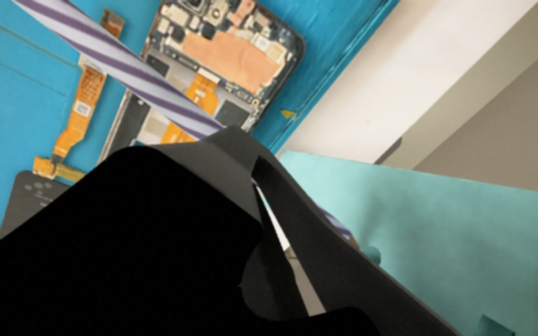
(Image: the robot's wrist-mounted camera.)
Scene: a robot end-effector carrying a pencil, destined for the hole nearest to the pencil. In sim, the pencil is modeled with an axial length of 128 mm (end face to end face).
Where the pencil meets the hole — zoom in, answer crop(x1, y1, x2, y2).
crop(310, 200, 410, 300)
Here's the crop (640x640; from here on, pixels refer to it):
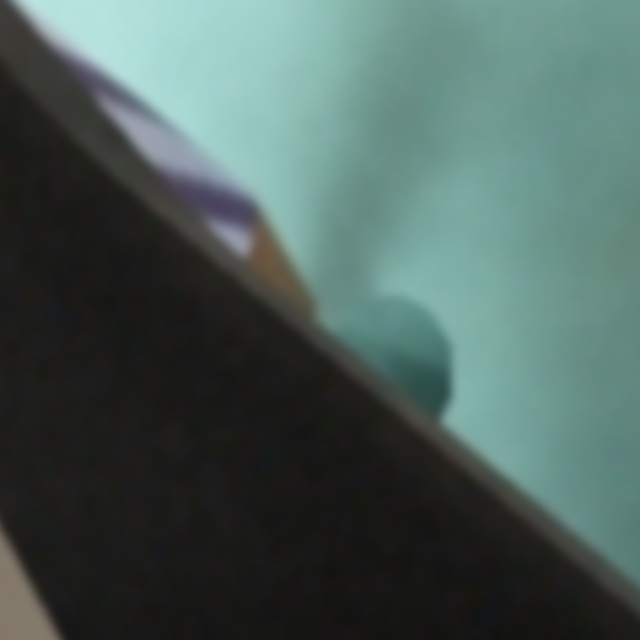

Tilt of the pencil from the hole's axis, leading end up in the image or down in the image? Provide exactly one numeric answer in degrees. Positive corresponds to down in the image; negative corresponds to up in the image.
12

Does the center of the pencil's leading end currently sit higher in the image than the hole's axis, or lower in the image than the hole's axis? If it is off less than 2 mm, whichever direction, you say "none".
none

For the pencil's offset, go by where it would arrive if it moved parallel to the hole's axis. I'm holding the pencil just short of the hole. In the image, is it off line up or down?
up

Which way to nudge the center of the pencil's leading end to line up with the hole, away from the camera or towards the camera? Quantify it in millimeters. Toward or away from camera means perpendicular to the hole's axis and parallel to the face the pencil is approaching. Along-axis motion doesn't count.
towards, 4.3 mm

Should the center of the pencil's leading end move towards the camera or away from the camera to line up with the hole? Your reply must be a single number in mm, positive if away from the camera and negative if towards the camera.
-4.3
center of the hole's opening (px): [382, 378]
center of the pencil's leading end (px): [295, 316]
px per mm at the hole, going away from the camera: 15.2
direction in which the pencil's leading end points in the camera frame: [0.72, 0.59, 0.37]
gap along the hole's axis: 2.9 mm
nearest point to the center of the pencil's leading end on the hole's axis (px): [344, 362]
